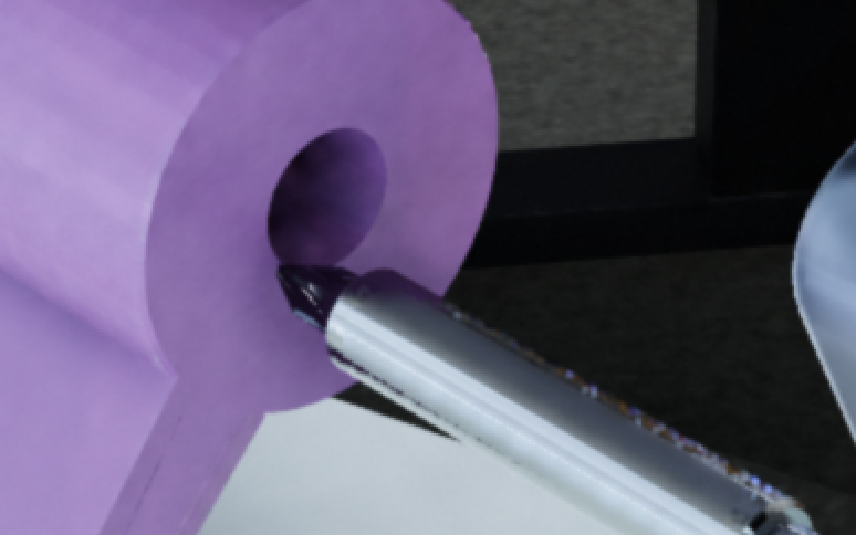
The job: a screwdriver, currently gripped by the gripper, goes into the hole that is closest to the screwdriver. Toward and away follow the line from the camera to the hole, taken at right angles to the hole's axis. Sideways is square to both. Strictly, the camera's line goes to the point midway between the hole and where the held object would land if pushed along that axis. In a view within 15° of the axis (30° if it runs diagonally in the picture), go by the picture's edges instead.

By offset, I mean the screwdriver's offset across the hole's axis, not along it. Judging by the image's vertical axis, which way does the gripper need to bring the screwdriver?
Up
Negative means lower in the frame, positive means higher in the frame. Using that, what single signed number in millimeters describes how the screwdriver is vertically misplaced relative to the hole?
-7.1 mm
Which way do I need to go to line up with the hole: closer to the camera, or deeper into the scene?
Deeper into the scene.
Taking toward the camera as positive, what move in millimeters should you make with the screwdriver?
-1.7 mm
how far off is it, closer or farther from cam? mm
closer, 1.7 mm
